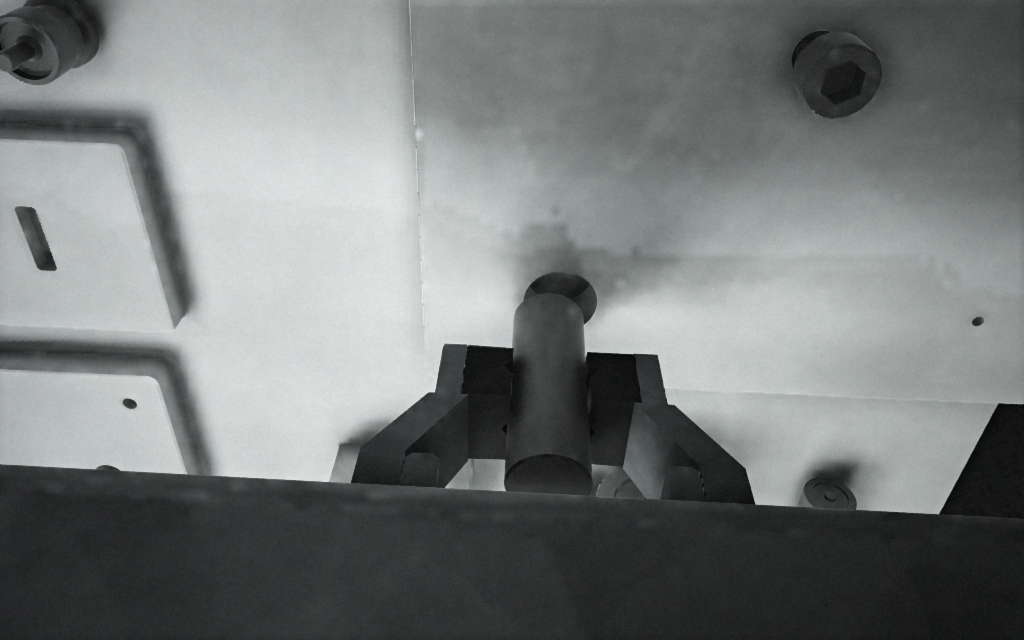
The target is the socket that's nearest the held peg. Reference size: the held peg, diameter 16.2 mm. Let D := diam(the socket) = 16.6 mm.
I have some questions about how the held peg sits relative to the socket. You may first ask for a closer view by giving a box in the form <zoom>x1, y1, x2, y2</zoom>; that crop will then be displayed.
<zoom>370, 140, 740, 510</zoom>
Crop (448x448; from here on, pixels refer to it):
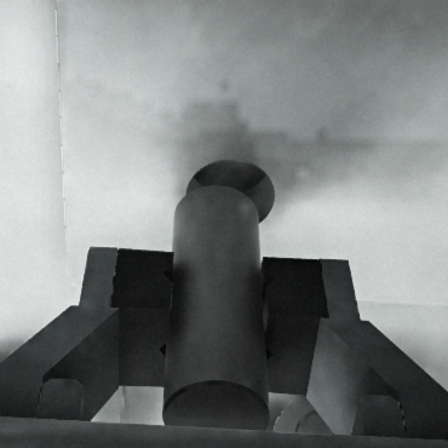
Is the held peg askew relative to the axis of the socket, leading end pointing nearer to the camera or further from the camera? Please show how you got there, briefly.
If it were straight, the held peg would be seen about 36° from end-on
It's seen about 38° from end-on
Its back end leans 38 - 36 = 2° further from the camera, so its leading end points nearer to the camera
=> Nearer
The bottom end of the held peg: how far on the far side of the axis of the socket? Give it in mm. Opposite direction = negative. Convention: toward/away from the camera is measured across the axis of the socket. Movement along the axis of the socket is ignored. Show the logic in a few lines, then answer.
Leading end at [215, 217], socket at [230, 197]
Gap along the axis ≈ 2.3 mm
Pushed straight in, it lands at [215, 211]
Its miss has a component of 13.7 px further from the camera
Scale that way ≈ 4.26 px/mm
Offset = 13.7 / 4.26 = 3.2 mm
=> 3.2
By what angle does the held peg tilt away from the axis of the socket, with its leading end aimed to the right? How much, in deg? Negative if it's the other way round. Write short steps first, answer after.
Leading end at [215, 217]
30 mm back along its center line: [215, 329]
If it were straight, that would be at [216, 324]
The difference has a component of 0.9 px to the left
At about 6.03 px/mm, that's 0.9 / 6.03 = 0.1 mm
Its back end leans asin(0.1 / 30) = 0° that way
=> 0
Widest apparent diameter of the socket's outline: 88 px
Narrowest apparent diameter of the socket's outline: 72 px
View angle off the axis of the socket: 35°
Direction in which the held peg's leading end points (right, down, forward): [0.04, -0.62, 0.78]
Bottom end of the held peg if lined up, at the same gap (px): [230, 203]
